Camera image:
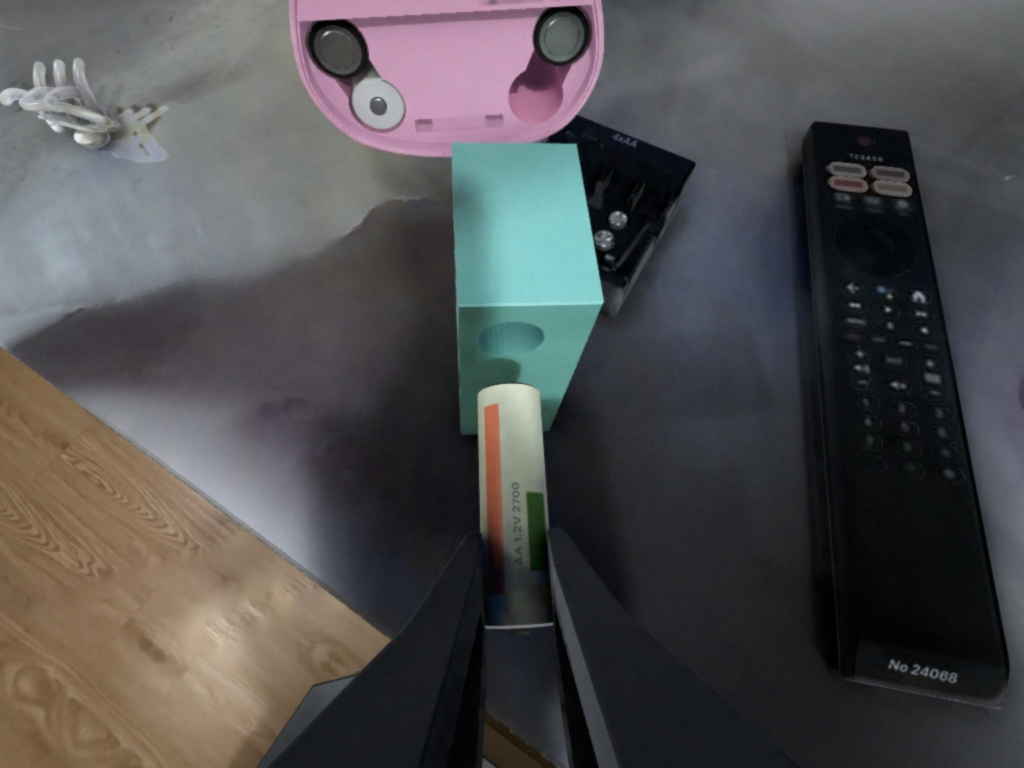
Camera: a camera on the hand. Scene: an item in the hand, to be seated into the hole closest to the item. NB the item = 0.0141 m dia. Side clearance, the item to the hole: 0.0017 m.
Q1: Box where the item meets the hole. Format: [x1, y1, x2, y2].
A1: [260, 210, 810, 760]
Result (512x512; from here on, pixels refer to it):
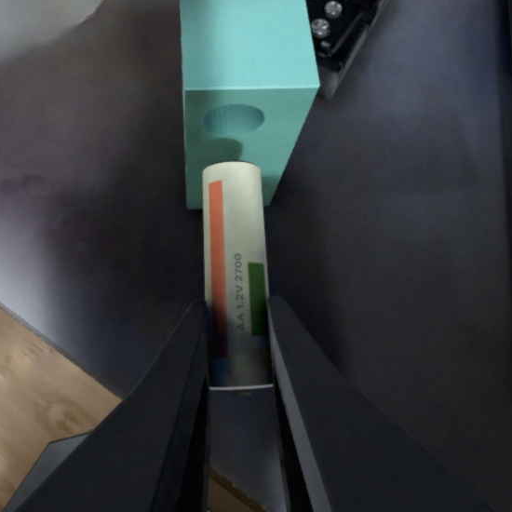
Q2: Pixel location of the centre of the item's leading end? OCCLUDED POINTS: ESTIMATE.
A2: (231, 169)
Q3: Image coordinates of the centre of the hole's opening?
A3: (233, 120)
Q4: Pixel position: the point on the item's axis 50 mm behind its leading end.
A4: (241, 394)
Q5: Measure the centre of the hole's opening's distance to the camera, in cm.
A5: 13.8 cm
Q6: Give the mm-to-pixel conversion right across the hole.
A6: 3.6
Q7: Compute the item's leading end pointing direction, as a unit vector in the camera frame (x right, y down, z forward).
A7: [-0.04, -0.93, 0.37]
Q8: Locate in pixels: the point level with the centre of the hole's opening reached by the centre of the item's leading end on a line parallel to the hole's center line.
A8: (226, 102)
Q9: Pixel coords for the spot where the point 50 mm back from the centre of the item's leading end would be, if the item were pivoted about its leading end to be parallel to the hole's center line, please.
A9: (249, 394)
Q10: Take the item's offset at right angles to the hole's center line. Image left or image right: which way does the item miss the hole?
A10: Image left
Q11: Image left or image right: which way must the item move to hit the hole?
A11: Image right
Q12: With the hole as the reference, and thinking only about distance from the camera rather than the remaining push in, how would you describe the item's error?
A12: Closer to the camera than the target
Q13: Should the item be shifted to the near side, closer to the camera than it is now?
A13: No
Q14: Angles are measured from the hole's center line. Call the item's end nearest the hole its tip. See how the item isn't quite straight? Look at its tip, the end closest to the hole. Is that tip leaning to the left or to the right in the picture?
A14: Right
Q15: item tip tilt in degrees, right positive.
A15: 2
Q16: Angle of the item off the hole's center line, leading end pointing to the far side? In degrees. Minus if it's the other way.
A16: -3
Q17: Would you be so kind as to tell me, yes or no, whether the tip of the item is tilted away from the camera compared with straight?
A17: No
